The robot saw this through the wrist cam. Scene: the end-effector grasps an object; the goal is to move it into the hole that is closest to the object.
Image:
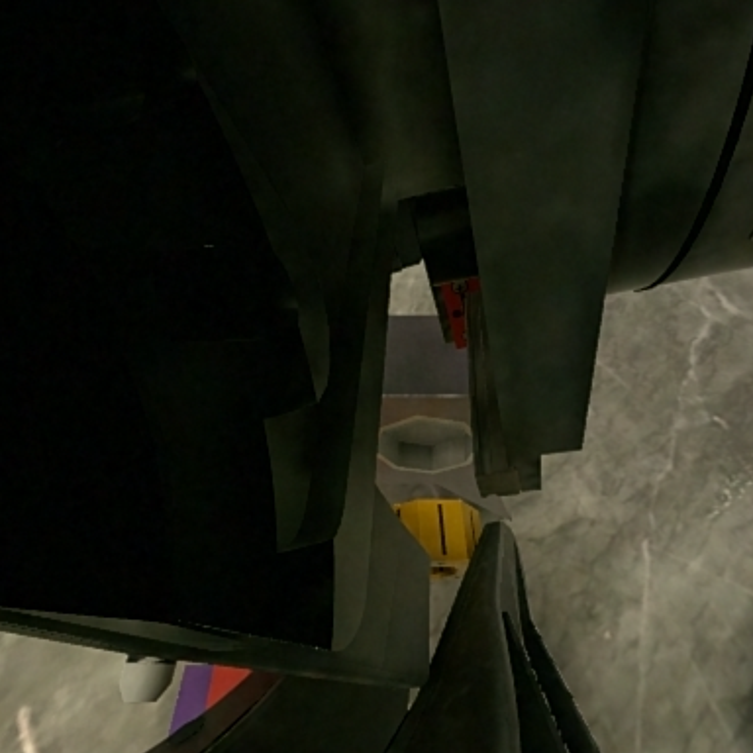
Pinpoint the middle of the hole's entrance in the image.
(426, 448)

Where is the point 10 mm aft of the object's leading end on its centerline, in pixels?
(427, 547)

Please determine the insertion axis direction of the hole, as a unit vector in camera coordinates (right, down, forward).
[0.01, -0.87, 0.49]

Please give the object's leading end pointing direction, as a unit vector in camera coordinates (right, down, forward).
[-0.07, -0.89, 0.45]

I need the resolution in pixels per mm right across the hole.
3.0

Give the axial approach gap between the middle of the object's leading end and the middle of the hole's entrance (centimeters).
2.38 cm

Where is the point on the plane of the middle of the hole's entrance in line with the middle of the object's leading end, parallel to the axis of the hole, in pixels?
(425, 447)

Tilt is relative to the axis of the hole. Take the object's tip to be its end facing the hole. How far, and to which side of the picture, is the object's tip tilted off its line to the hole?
4.6° to the left

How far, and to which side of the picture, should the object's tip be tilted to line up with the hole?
4.6° to the right

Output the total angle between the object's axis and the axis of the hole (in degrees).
5.1°
